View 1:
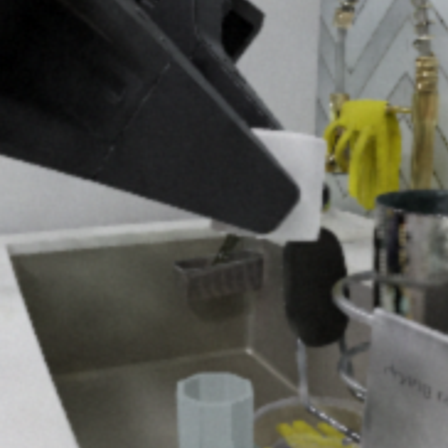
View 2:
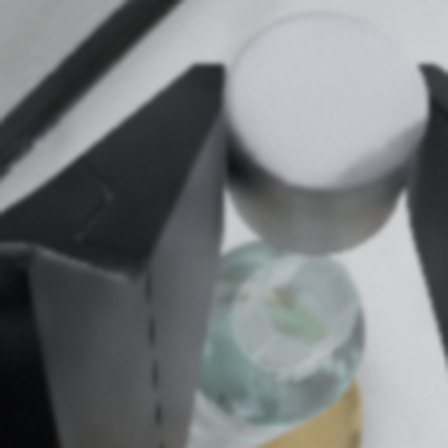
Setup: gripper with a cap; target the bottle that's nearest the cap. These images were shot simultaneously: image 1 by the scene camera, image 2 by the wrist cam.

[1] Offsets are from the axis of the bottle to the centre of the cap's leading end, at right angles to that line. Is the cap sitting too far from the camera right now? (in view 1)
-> Yes
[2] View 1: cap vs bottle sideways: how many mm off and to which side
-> 10 mm, right
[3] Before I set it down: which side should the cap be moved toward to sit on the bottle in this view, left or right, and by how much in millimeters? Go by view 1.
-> Left, 10 millimeters
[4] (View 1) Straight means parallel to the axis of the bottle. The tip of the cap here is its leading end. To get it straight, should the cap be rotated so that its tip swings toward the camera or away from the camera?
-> Away from the camera
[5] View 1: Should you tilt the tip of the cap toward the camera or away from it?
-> away
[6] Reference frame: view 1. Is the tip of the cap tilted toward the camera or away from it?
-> toward
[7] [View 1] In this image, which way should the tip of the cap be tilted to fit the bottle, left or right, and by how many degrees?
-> Right, 4 degrees
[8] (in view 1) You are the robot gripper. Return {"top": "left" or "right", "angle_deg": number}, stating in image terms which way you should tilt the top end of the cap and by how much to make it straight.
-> {"top": "left", "angle_deg": 4}
